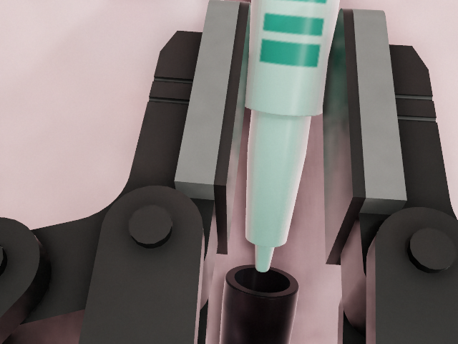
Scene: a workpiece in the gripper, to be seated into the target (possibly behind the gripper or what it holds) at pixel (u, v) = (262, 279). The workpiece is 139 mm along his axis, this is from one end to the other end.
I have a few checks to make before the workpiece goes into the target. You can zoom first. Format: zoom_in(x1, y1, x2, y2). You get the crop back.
zoom_in(120, 124, 340, 344)
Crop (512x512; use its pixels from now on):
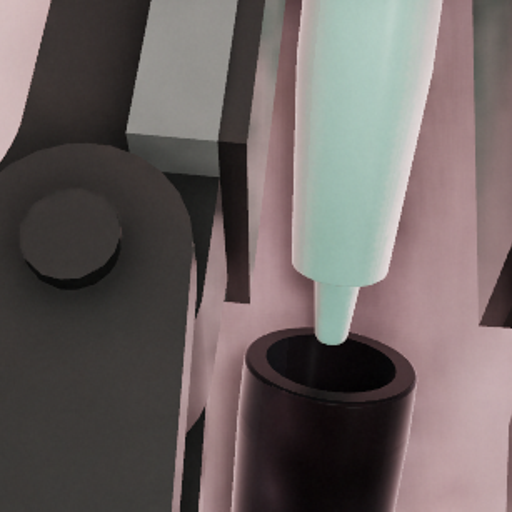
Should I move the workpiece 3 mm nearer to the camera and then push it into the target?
Not yet. Swing the workpiece's back end 5 deg further from the camera, pivoting on its leading end. Then make that move, and slide it straight in.
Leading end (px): (330, 340)
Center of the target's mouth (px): (330, 362)
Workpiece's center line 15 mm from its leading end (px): (348, 195)
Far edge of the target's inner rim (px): (334, 335)
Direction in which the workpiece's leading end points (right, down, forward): [-0.09, 0.94, 0.32]
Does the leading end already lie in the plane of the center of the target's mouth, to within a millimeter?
Yes
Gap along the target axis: 1 mm
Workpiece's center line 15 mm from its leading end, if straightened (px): (349, 191)
